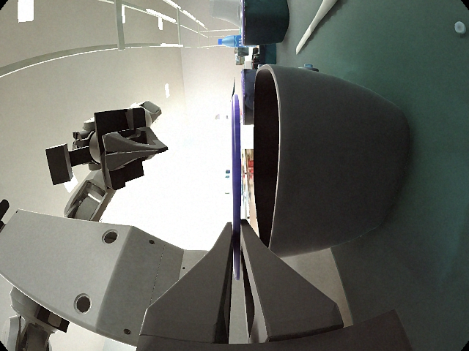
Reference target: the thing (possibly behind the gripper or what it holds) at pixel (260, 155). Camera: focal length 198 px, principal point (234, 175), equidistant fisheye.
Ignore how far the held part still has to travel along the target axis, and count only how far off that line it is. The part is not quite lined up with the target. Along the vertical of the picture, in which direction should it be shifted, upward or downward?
Upward
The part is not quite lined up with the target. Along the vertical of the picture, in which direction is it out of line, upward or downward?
Downward
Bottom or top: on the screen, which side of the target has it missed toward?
bottom
